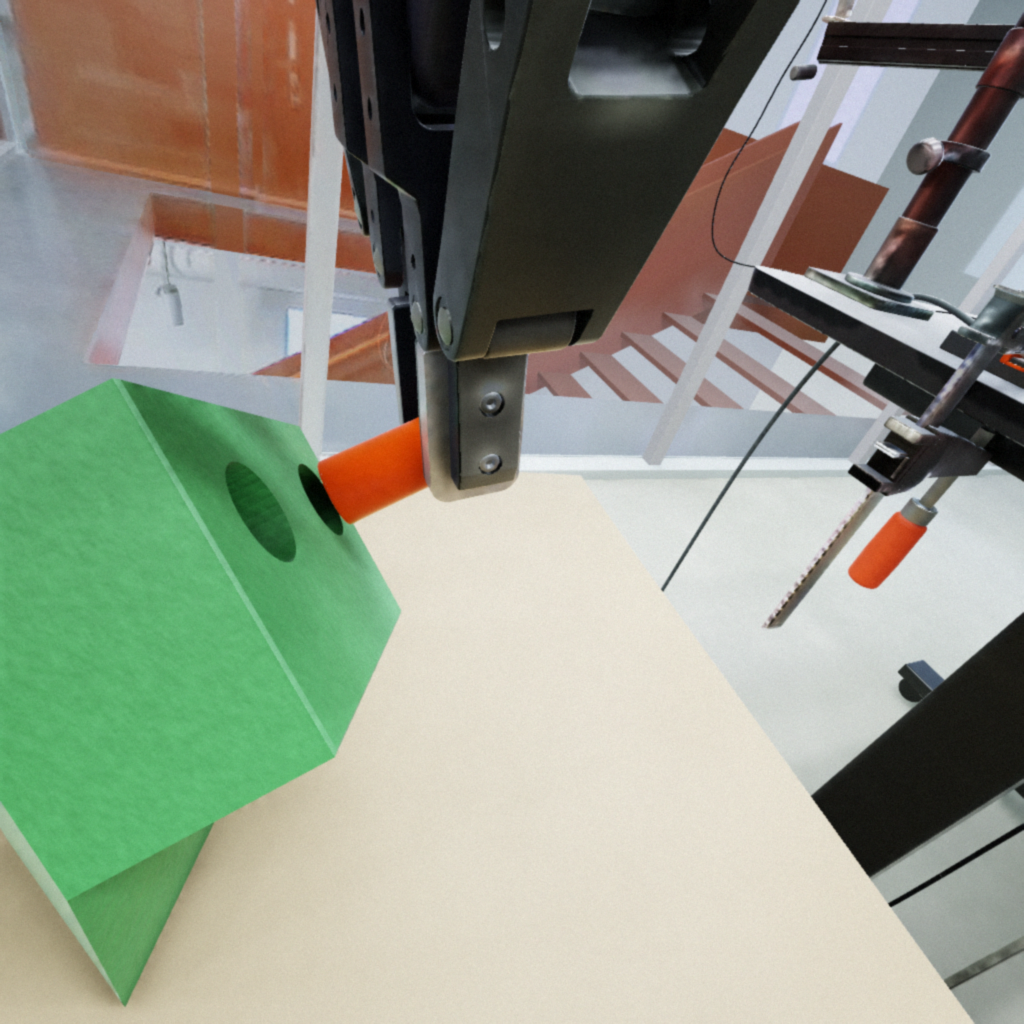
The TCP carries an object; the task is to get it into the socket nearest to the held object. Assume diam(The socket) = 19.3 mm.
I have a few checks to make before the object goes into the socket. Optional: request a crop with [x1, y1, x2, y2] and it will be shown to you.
[290, 380, 460, 550]
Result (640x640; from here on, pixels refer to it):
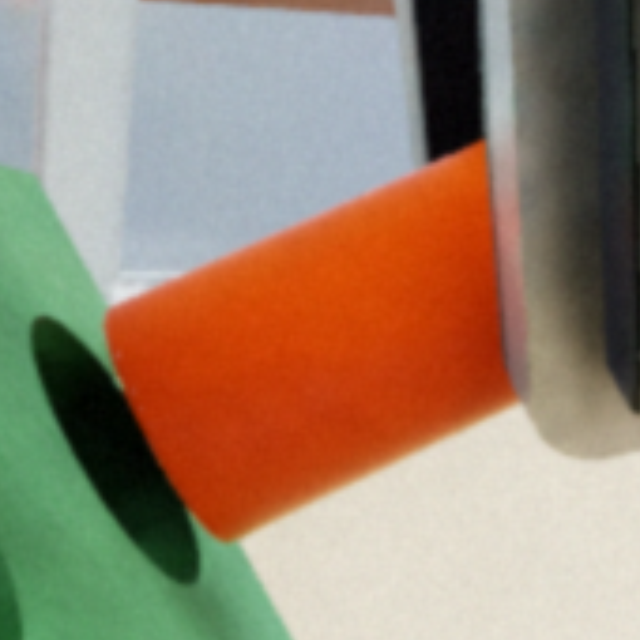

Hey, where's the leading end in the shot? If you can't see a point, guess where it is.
[165, 428]

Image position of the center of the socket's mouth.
[119, 451]

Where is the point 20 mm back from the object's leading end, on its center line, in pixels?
[452, 295]

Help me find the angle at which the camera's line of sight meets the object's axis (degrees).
81°

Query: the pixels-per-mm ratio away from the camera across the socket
3.9

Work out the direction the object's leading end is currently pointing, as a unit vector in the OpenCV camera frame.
[-0.90, 0.43, -0.10]

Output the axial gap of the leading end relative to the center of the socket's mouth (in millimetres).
3.2 mm

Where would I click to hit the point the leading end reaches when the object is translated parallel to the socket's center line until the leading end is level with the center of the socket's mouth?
[119, 452]

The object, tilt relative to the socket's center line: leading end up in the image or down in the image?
up

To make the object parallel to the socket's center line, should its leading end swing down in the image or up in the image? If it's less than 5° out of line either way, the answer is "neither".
neither

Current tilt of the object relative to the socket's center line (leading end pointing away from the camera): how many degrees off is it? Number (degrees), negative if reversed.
-3

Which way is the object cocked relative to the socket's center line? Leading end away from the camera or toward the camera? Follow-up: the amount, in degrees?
toward, 3°
